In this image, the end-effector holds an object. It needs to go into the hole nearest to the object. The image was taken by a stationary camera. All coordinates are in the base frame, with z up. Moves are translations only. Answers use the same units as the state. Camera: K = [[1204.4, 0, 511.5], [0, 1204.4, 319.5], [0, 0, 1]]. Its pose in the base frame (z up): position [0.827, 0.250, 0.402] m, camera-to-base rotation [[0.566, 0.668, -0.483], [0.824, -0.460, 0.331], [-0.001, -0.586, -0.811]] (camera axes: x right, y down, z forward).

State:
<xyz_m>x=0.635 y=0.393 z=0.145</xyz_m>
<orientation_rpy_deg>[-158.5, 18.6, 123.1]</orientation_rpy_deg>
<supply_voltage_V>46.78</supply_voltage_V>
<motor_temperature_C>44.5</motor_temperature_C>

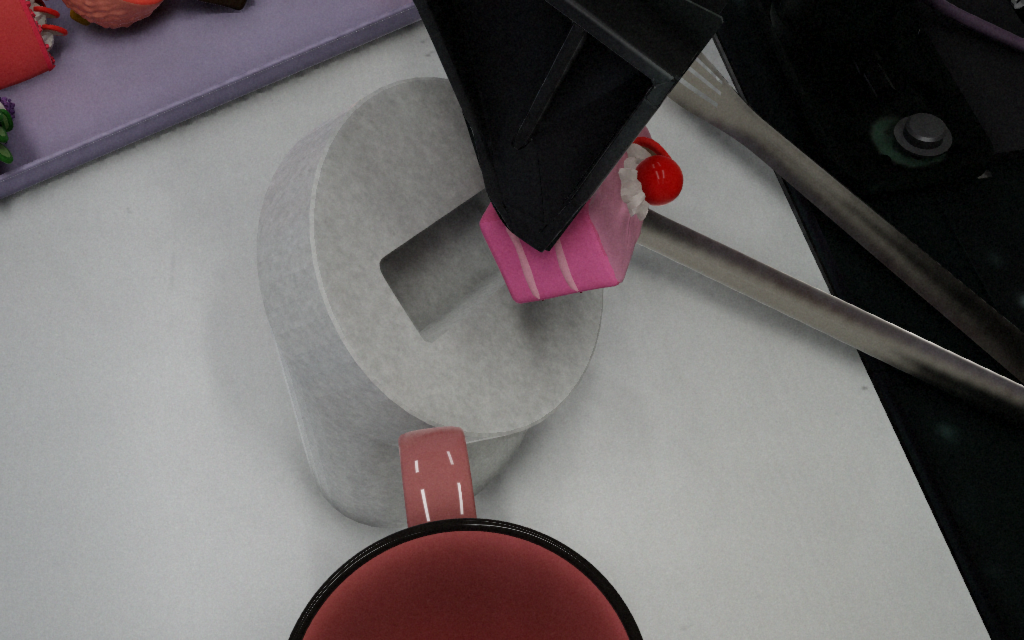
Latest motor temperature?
44.5 C
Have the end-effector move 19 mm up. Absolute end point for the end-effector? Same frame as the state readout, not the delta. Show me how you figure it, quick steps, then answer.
Now at x=0.635 y=0.393 z=0.145
Move by x=0.000 y=0.000 z=0.019
x: 0.635 + 0.000 = 0.635
y: 0.393 + 0.000 = 0.393
z: 0.145 + 0.019 = 0.164
Answer: x=0.635 y=0.393 z=0.164
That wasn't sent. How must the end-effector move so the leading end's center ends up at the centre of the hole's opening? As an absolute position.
x=0.619 y=0.383 z=0.113
